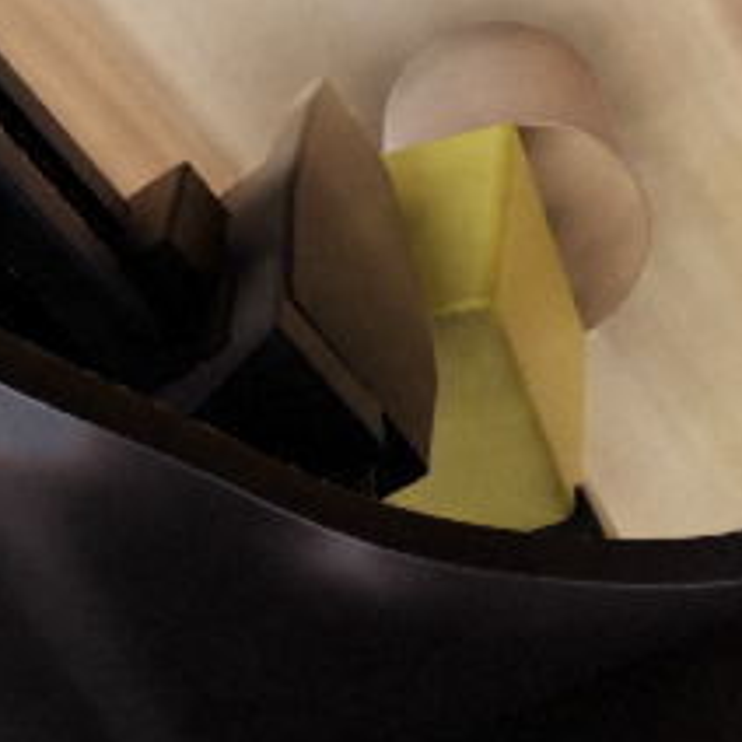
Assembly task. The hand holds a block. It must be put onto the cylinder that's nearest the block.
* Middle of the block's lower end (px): [415, 264]
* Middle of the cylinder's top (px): [519, 246]
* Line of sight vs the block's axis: 36 deg
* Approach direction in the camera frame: [-0.01, -0.57, 0.82]
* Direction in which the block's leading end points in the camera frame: [0.14, -0.64, 0.75]
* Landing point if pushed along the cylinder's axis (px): [414, 247]
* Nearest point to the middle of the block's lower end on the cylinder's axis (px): [523, 264]
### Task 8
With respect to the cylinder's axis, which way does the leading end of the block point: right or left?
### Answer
Right
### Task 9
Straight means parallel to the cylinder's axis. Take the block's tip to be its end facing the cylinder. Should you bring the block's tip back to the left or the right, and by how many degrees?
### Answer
The left, 10°
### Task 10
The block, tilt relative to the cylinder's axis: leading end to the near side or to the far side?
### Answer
Near side
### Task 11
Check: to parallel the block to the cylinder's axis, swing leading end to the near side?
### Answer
No
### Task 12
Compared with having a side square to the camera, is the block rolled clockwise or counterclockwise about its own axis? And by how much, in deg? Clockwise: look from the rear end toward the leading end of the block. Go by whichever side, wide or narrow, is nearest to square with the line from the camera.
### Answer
29 deg counterclockwise
